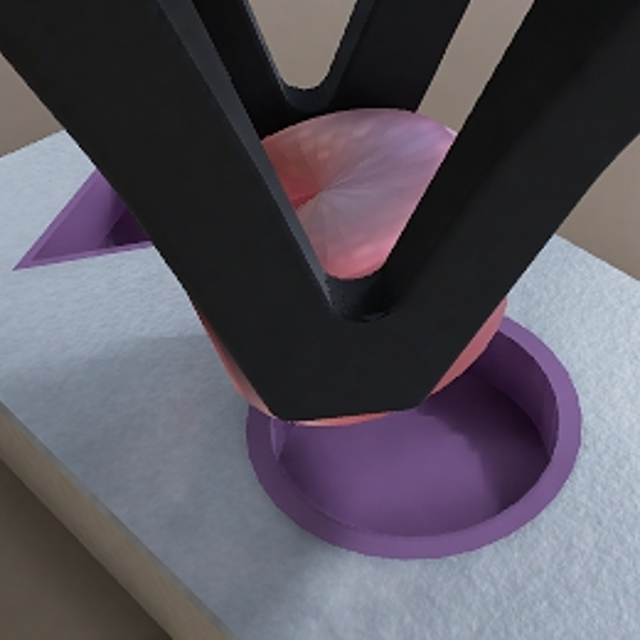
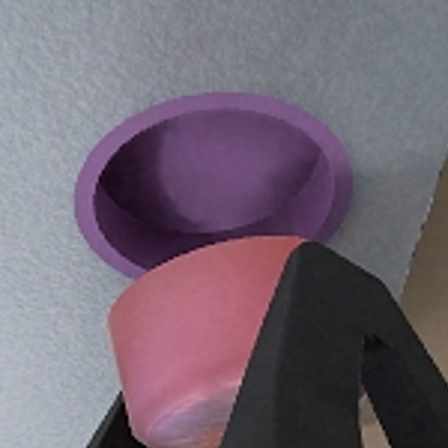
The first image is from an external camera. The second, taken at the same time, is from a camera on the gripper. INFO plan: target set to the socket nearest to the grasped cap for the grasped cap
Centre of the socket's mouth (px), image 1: (416, 411)
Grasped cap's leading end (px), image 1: (366, 309)
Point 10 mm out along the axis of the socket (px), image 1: (418, 350)
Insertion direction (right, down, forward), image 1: [-0.05, 0.79, 0.61]
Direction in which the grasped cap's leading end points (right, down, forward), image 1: [0.22, 0.77, 0.59]
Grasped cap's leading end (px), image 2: (225, 300)
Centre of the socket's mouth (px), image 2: (215, 202)
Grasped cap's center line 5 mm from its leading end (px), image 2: (234, 332)
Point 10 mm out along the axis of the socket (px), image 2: (223, 255)
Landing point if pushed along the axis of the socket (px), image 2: (216, 238)
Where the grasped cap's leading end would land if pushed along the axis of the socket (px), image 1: (367, 382)

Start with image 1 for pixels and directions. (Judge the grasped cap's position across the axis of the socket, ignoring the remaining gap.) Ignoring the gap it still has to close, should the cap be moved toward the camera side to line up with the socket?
Yes

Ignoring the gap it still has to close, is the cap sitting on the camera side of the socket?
No

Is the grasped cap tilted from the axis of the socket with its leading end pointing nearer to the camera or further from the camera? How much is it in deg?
1° nearer

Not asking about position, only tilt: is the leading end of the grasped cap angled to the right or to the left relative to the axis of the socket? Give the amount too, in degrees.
15° right

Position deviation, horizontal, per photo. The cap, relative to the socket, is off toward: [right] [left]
Left

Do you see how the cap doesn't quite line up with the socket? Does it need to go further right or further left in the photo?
It needs to go further right.

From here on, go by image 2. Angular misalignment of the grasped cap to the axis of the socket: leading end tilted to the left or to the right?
Left

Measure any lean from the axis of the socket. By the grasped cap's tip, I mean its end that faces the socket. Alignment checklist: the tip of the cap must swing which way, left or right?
right
